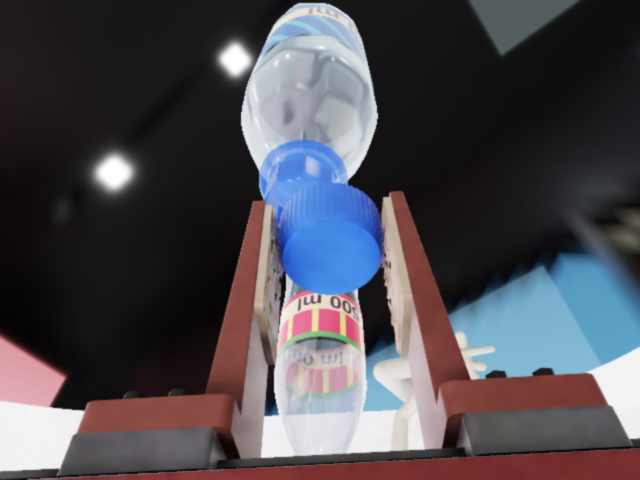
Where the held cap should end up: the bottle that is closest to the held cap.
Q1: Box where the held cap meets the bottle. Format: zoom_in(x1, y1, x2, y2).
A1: zoom_in(190, 140, 400, 350)
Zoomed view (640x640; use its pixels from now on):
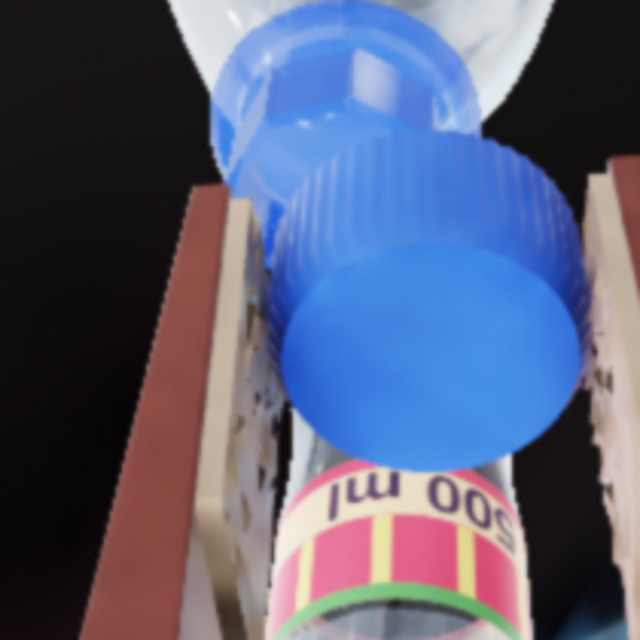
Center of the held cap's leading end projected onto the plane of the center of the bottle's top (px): (426, 183)
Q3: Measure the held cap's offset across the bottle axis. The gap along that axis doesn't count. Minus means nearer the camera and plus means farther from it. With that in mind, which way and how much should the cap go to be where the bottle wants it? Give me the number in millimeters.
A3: +2.6 mm
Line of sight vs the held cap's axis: 36 degrees
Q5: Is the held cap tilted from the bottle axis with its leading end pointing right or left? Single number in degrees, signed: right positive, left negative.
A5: -1
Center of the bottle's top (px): (339, 200)
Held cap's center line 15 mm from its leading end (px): (430, 357)
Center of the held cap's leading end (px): (426, 260)
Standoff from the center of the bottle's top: 15.5 mm
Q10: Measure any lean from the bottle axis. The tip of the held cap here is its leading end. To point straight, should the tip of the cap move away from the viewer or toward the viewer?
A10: away
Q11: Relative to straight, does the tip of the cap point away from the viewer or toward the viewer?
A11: toward
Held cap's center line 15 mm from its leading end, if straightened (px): (427, 350)
